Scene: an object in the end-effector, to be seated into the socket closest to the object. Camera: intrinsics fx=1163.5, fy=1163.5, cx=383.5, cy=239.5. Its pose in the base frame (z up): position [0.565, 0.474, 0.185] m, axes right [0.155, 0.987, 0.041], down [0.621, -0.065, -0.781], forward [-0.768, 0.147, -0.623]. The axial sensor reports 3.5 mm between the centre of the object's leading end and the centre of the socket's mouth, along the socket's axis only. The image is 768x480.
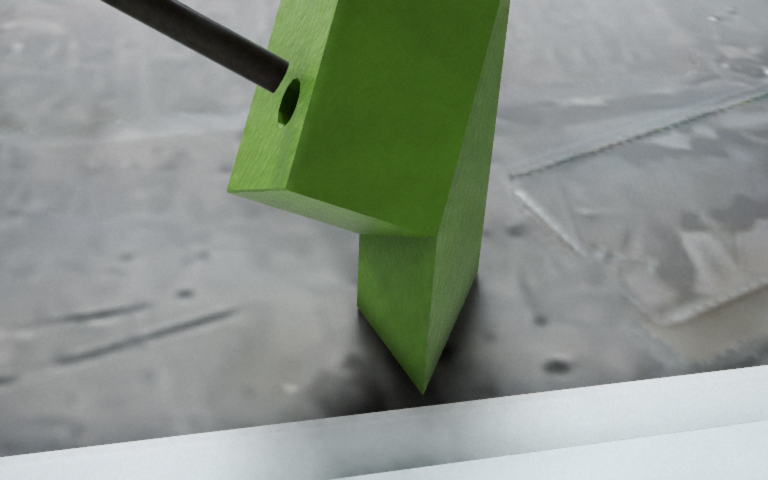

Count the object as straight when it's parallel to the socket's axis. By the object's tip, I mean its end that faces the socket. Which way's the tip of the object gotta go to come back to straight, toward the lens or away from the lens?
Away

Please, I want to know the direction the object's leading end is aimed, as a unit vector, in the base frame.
[0.21, 0.86, -0.47]

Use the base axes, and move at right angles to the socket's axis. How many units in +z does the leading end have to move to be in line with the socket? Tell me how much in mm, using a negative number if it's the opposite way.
-3.8

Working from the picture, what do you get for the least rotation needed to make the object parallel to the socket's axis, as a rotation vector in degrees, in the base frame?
[4, 5, 11]

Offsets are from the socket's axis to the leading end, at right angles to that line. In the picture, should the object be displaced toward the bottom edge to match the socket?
Yes

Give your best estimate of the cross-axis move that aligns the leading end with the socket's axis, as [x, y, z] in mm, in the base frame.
[0.7, -1.8, -3.8]

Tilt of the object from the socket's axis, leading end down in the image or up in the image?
Down

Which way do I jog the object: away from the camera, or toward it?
away

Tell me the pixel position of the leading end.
(280, 77)

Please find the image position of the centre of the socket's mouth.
(288, 103)

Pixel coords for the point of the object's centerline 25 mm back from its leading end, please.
(162, 13)

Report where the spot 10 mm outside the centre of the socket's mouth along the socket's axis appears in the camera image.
(241, 86)

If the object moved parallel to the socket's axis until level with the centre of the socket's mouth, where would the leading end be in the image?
(297, 83)
